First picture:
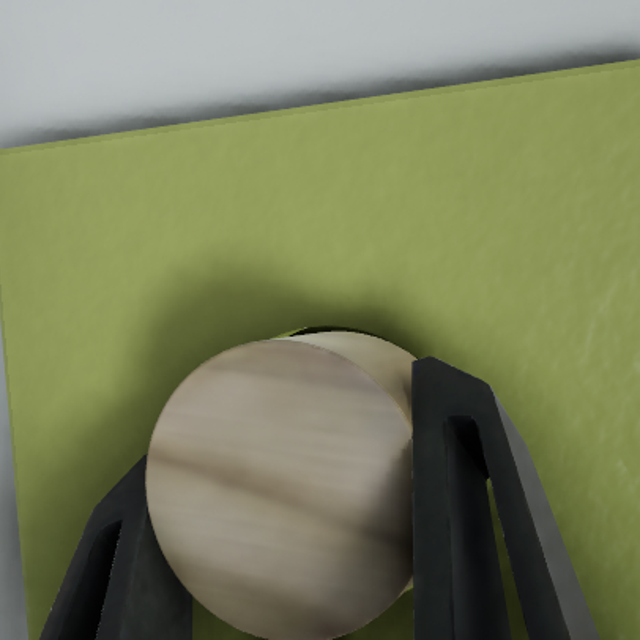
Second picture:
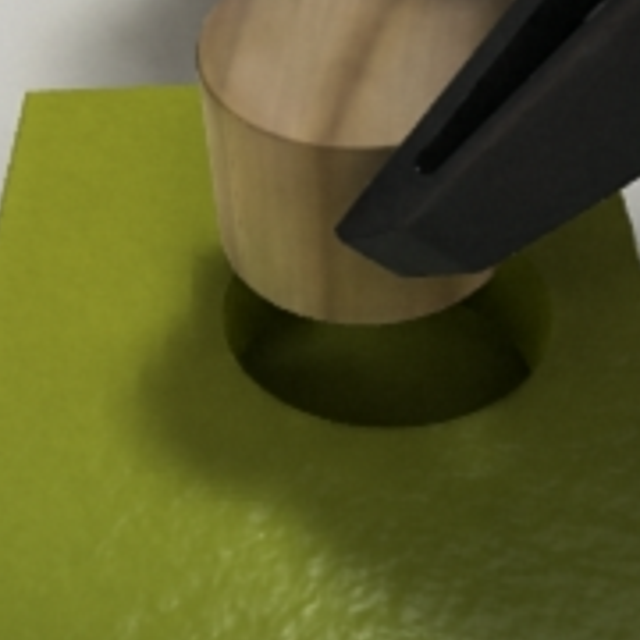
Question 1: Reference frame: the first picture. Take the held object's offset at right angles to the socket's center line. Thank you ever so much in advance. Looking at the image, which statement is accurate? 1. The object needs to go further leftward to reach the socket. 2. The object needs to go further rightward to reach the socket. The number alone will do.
1
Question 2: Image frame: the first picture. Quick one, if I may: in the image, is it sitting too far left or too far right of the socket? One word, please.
right
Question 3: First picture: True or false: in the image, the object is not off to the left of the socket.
True
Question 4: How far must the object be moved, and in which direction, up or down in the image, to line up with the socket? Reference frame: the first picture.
2.5 mm down
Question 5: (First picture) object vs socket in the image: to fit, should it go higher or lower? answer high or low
low
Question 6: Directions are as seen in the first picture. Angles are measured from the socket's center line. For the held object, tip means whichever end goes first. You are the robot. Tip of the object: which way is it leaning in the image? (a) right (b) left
a
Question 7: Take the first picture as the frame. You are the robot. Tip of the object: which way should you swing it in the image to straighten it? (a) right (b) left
b
